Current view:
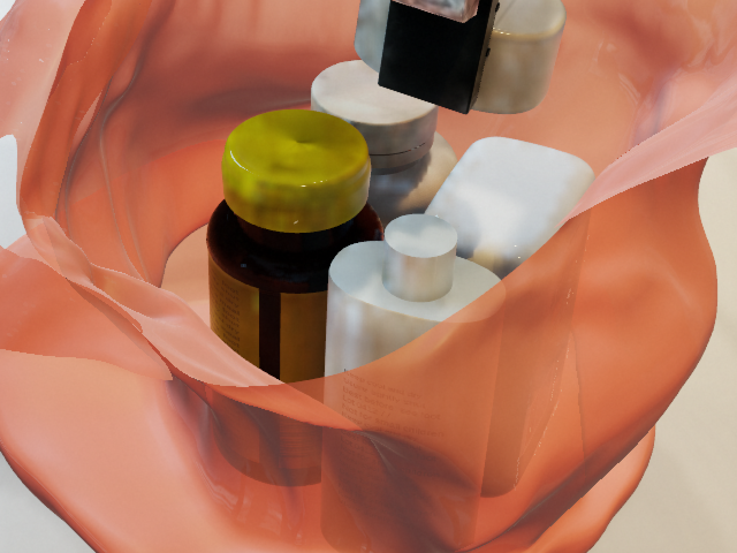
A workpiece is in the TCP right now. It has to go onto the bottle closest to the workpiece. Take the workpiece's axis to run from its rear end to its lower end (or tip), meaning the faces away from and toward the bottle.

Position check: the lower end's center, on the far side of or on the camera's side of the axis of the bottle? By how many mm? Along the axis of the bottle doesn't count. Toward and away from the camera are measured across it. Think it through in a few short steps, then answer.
Lower end at (450, 64), bottle at (420, 235)
Gap along the axis ≈ 47.8 mm
Pushed straight on, it lands at (435, 234)
Its miss has a component of 2.0 px away from the camera
Scale that way ≈ 2.41 px/mm
Offset = 2.0 / 2.41 = 0.8 mm
So: far side, 0.8 mm
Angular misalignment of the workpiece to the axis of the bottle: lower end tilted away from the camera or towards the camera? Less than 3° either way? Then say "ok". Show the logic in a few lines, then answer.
Lower end at (450, 64)
10 mm back along its center line: (458, 27)
If it were straight, that would be at (454, 25)
The difference has a component of 2.0 px towards the camera
At about 2.16 px/mm, that's 2.0 / 2.16 = 0.9 mm
Its rear end leans asin(0.9 / 10) = 5° that way, so its lower end points away from the camera
So: away
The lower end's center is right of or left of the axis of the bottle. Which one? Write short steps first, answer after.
Lower end at (450, 64), bottle at (420, 235)
Gap along the axis ≈ 47.8 mm
Pushed straight on, it lands at (435, 234)
Its miss has a component of 14.4 px right
Scale that way ≈ 4.07 px/mm
Offset = 14.4 / 4.07 = 3.5 mm
So: right
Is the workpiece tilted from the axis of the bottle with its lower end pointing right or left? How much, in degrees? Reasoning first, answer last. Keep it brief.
Lower end at (450, 64)
10 mm back along its center line: (458, 27)
If it were straight, that would be at (454, 25)
The difference has a component of 4.0 px right
At about 4.51 px/mm, that's 4.0 / 4.51 = 0.9 mm
Its rear end leans asin(0.9 / 10) = 5° that way, so its lower end points left
So: left, 5°
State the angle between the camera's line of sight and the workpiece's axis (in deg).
55°
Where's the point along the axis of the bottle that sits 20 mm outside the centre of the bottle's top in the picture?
(426, 167)
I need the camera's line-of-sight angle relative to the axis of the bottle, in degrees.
54°
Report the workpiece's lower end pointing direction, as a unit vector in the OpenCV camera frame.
[-0.13, 0.72, 0.69]
